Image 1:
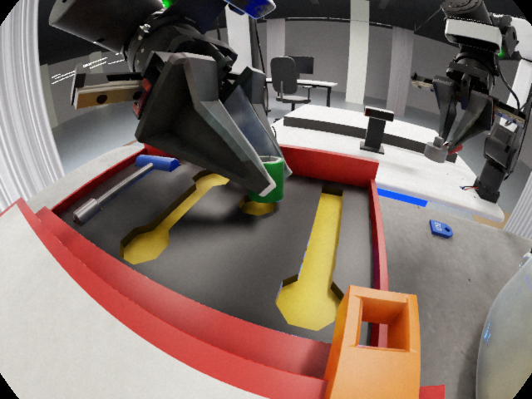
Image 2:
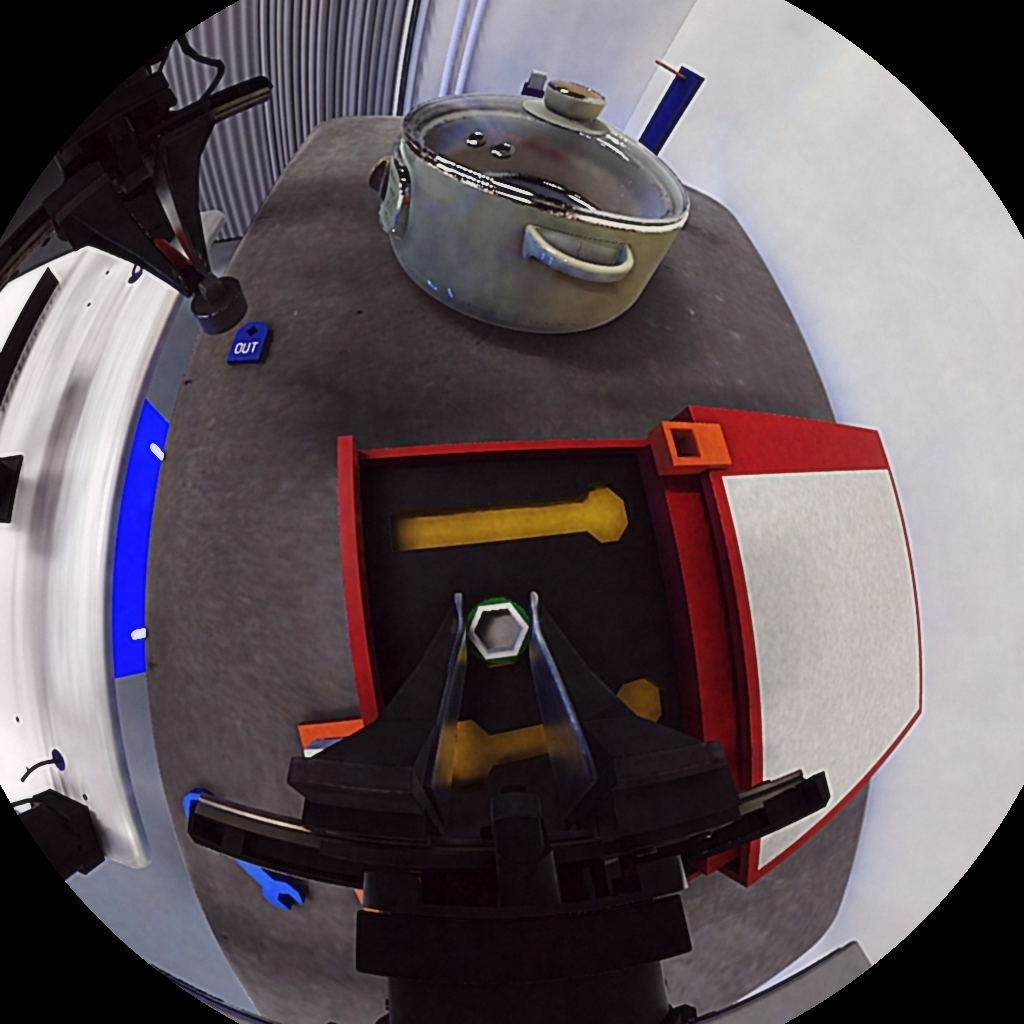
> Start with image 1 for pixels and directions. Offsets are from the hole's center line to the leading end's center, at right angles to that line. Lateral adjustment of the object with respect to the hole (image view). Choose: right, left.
Left
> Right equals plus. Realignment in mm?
-5.5 mm
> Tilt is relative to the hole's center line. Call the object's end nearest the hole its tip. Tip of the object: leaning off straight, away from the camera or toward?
Toward
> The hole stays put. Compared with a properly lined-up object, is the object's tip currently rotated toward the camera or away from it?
The tip is rotated 10.9° toward the camera.
